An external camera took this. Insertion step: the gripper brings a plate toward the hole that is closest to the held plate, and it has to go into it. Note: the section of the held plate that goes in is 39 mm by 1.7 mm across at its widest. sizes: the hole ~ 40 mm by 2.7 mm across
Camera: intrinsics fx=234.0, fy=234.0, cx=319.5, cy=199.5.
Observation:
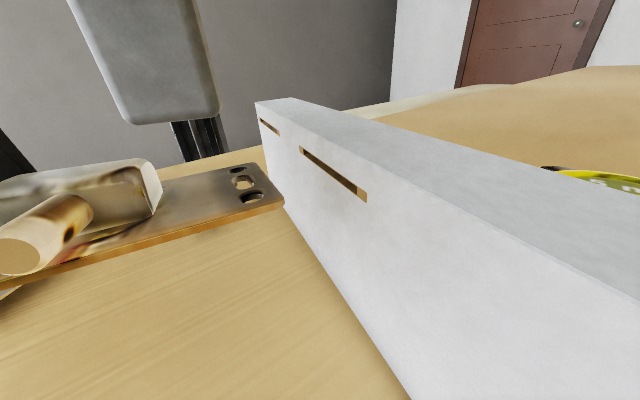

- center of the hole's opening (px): [324, 167]
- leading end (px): [268, 177]
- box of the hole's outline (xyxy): [302, 148, 357, 195]
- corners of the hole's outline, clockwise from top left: [302, 148], [357, 186], [357, 195], [303, 154]
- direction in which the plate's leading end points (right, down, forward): [0.90, -0.27, 0.35]
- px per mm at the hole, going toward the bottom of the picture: 2.9
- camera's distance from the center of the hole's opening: 8.2 cm
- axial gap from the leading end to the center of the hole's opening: 20.9 mm
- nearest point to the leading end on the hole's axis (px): [265, 182]
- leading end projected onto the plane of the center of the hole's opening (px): [333, 162]
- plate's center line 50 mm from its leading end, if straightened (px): [40, 233]

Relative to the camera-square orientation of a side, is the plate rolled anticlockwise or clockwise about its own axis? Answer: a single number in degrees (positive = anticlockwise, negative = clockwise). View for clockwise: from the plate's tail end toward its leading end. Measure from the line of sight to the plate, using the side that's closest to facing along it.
-18.4

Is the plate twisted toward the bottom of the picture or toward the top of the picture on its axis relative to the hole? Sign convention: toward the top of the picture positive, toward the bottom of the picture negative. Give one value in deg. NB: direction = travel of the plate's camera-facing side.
5.9

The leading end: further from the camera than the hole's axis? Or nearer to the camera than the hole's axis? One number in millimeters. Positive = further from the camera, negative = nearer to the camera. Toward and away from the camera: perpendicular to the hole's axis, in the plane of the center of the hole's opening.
-7.2

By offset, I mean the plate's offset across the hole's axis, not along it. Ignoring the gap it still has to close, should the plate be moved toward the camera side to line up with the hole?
No
